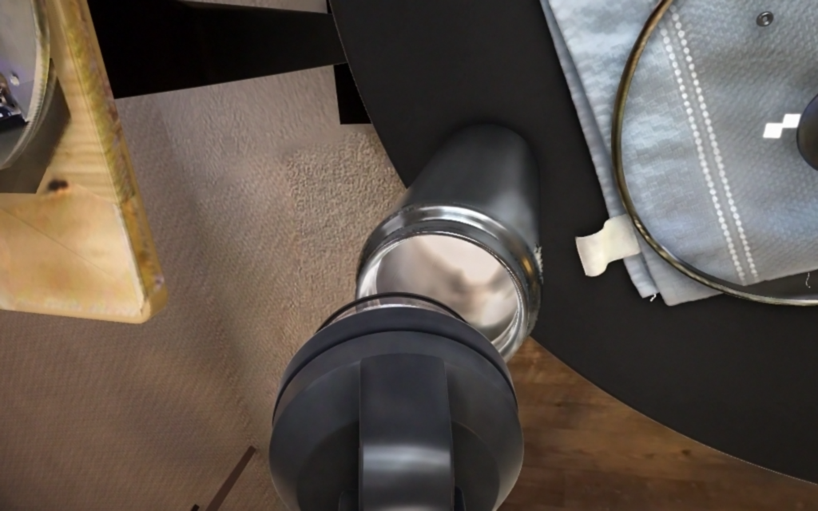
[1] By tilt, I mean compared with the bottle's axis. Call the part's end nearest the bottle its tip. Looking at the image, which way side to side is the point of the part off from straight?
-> Left
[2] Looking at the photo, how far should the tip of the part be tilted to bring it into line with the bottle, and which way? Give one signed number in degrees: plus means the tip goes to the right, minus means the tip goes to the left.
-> 14°
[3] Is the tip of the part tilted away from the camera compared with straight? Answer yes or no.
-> yes
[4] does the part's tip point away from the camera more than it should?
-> yes
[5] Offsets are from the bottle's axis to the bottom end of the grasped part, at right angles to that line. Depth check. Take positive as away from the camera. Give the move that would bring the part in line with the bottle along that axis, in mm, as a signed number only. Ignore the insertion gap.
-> -11.1
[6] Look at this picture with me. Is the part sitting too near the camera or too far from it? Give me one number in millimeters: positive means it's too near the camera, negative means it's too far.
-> -11.1 mm
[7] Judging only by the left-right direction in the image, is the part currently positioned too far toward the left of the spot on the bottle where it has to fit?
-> Yes
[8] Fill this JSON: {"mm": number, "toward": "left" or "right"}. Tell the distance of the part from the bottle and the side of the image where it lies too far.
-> {"mm": 8.1, "toward": "left"}
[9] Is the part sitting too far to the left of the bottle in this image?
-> Yes
